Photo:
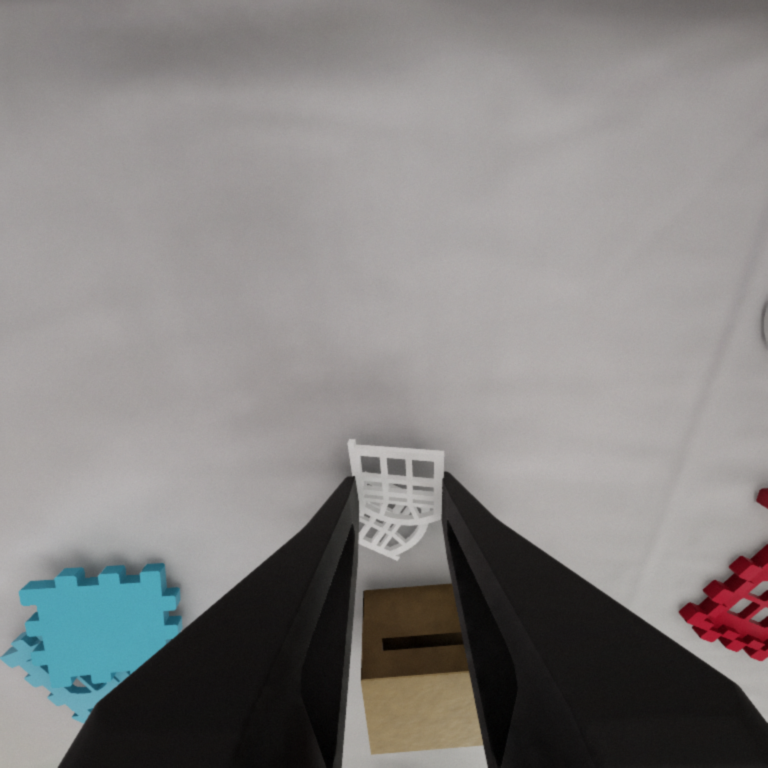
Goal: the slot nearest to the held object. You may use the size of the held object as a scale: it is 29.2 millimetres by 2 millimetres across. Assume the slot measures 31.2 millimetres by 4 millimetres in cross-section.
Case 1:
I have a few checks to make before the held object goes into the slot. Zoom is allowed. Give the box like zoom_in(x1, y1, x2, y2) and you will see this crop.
zoom_in(260, 380, 580, 700)
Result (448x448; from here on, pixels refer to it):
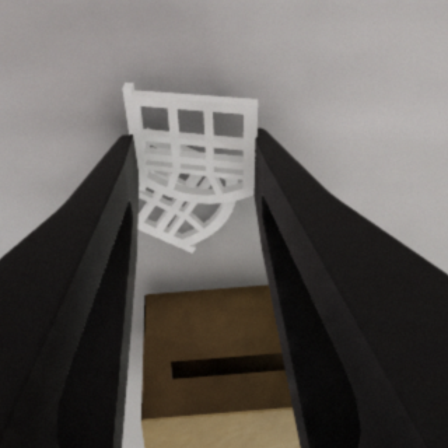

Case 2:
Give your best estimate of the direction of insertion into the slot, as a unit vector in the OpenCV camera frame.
[0.07, 0.94, 0.34]

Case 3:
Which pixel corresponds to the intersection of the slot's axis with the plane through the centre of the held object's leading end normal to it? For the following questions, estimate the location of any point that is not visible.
(229, 243)

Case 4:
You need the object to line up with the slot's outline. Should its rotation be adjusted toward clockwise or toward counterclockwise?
It should be adjusted toward counterclockwise.

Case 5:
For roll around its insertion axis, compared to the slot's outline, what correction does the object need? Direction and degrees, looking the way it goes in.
Counterclockwise 13°

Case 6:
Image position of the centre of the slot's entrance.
(233, 365)

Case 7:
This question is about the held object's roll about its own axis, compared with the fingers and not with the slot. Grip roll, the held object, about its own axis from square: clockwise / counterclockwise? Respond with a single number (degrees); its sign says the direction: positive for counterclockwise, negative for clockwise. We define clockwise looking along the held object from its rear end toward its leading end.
-11

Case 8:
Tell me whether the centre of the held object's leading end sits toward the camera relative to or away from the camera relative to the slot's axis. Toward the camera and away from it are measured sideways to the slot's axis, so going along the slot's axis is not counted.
away

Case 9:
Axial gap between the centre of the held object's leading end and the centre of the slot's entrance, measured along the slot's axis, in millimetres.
40.3 mm

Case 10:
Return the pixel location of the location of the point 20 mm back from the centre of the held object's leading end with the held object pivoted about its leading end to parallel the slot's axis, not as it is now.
(191, 132)

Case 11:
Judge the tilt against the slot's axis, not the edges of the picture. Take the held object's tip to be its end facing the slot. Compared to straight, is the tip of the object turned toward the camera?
No

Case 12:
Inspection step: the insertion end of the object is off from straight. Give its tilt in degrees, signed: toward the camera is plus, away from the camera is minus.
-8°

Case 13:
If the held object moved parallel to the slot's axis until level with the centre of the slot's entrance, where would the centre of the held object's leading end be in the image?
(202, 314)
